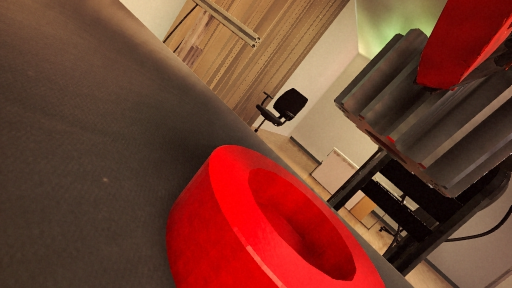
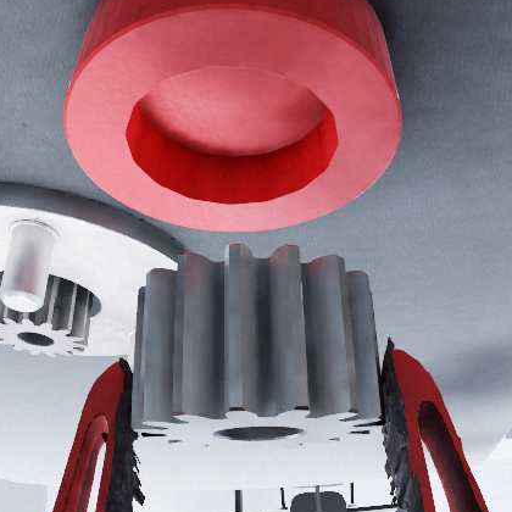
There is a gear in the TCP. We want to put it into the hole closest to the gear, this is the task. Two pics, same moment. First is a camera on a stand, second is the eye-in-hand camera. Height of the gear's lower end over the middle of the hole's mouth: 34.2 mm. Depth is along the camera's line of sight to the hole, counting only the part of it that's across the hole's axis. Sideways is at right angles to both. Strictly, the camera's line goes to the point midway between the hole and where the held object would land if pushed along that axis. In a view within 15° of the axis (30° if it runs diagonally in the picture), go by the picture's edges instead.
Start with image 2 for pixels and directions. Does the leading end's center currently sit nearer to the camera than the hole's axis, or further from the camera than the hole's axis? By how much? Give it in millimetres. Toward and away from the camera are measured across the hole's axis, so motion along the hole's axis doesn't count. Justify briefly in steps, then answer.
Image 2: leading end at (255, 296), hole at (231, 144)
Image 1: leading end at (384, 145), hole at (301, 214)
Let g be the gap along the axis, d the offset away from image 2's camera, and s the offset to the right in image 2
s ≈ 4.9 mm
In image 2 it looks 27.4 mm out along the axis: 0.77 g + 0.64 d - 0.02 s = 27.4
In image 1 it looks 3.4 mm across the axis (right is positive): 0.95 d + 0.32 s = 3.4
Solving: g = 34.1 mm, d = 1.9 mm
Final answer: further, 1.9 mm
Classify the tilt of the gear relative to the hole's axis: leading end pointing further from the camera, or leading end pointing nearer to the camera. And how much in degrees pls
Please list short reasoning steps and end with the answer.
Leading end at (255, 296)
20 mm back along its center line: (258, 403)
If it were straight, that would be at (257, 402)
The difference has a component of 1.1 px further from the camera
At about 1.43 px/mm, that's 1.1 / 1.43 = 0.8 mm
Its back end leans asin(0.8 / 20) = 2° that way, so its leading end points nearer to the camera
Final answer: nearer, 2°
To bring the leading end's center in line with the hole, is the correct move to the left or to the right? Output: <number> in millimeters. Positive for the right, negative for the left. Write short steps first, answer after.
Leading end at (255, 296), hole at (231, 144)
Gap along the axis ≈ 34.2 mm
Pushed straight in, it lands at (254, 150)
Its miss has a component of 22.9 px to the right
Scale that way ≈ 4.67 px/mm
Offset = 22.9 / 4.67 = 4.9 mm
Final answer: -4.9
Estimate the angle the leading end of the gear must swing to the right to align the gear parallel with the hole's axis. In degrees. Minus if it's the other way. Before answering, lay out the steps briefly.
Leading end at (255, 296)
20 mm back along its center line: (258, 403)
If it were straight, that would be at (257, 402)
The difference has a component of 1.2 px to the right
At about 5.91 px/mm, that's 1.2 / 5.91 = 0.2 mm
Its back end leans asin(0.2 / 20) = 1° that way, so its leading end points to the left
Final answer: 1
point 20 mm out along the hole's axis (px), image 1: (343, 172)
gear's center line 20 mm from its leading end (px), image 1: (438, 96)
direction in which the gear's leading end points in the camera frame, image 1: [-0.64, 0.72, 0.26]
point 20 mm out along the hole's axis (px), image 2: (229, 224)
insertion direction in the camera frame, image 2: [-0.05, -0.82, 0.57]
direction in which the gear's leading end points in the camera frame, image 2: [-0.06, -0.84, 0.53]
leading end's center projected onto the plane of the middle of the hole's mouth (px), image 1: (311, 219)
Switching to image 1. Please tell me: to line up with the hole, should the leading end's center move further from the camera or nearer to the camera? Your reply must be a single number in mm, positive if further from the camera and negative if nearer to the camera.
-4.1
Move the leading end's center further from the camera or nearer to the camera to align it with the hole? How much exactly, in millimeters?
nearer, 4.1 mm
